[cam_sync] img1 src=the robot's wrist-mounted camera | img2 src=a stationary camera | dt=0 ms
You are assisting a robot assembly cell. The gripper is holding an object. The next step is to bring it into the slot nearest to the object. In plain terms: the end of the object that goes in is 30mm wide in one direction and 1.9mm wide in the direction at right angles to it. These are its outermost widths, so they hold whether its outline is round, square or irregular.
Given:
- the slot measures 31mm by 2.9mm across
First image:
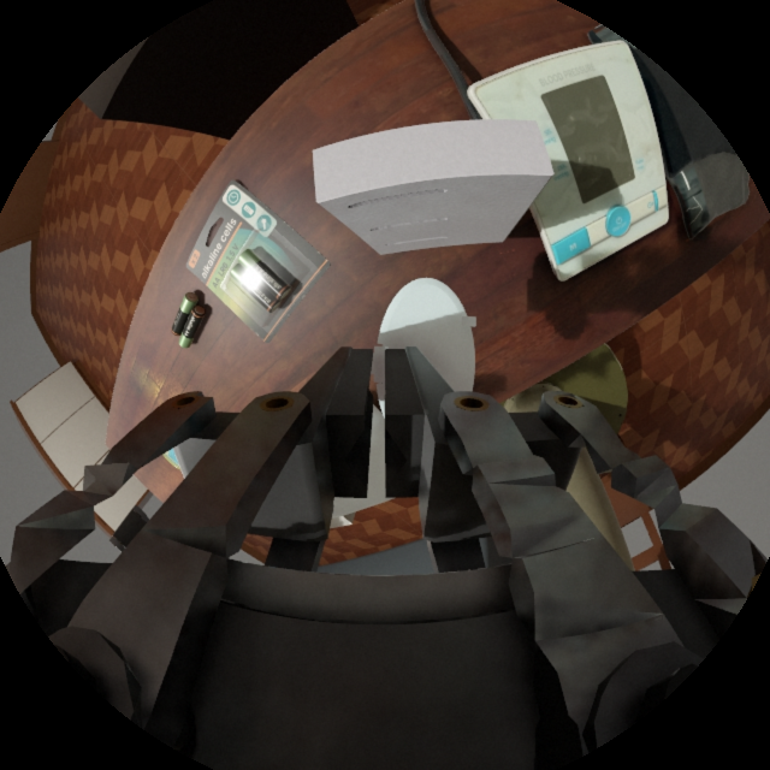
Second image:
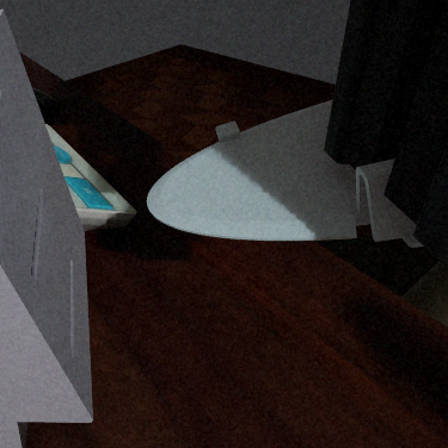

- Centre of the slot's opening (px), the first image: [408, 223]
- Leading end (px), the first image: [426, 277]
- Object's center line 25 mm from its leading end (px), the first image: [426, 341]
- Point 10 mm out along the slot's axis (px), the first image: [411, 246]
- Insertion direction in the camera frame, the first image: [-0.12, -0.97, -0.21]
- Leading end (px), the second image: [147, 202]
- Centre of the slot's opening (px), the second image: [38, 229]
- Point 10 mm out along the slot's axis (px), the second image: [83, 220]
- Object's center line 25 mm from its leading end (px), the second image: [300, 166]
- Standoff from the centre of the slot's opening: 22.8 mm
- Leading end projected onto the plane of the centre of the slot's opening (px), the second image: [42, 224]
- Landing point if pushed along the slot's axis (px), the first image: [419, 223]
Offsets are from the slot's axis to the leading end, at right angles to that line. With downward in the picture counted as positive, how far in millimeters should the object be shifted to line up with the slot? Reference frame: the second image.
+1.0 mm
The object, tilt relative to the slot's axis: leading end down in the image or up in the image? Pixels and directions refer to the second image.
Down
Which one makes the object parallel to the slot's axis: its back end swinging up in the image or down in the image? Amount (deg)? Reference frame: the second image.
Down, 2 deg
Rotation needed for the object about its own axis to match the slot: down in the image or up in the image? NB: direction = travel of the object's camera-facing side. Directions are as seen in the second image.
Down
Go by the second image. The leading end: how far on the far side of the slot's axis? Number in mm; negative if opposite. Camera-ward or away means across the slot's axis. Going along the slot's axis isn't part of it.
4.4
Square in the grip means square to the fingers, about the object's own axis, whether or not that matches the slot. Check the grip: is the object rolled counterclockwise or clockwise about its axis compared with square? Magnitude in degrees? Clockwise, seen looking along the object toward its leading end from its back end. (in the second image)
Counterclockwise, 7 deg
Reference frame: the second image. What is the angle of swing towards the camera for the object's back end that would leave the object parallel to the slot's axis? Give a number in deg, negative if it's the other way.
-10
